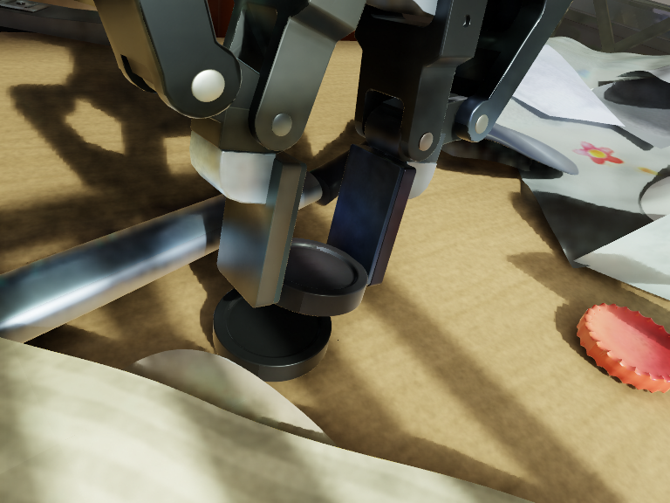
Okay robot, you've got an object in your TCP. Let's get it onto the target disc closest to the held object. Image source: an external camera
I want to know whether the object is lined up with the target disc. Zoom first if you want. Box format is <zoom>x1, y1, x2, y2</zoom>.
<zoom>170, 170, 460, 460</zoom>
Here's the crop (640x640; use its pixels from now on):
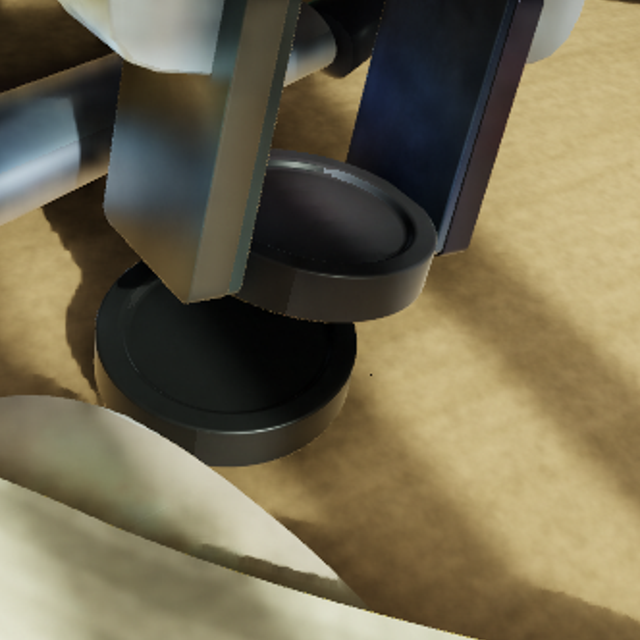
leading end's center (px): x=302, y=250
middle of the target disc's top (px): x=229, y=326
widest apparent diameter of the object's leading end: 253 px
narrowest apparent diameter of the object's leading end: 123 px
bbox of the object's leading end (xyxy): [177, 190, 423, 324]
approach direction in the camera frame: [-0.17, 0.78, 0.61]
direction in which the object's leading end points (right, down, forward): [-0.24, 0.88, 0.41]
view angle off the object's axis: 61°
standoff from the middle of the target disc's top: 5.8 mm
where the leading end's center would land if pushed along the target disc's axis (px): x=296, y=283

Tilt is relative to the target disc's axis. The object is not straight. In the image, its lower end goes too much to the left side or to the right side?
left

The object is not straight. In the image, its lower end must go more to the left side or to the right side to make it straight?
right

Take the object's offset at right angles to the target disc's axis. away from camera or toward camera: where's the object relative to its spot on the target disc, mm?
away from camera, 9.4 mm

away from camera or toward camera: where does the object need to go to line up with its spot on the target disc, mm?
toward camera, 9.4 mm

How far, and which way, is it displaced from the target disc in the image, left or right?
7.5 mm right

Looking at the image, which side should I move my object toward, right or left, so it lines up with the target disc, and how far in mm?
Left, 7.5 mm

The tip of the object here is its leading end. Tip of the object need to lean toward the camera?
No

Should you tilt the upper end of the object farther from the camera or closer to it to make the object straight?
closer
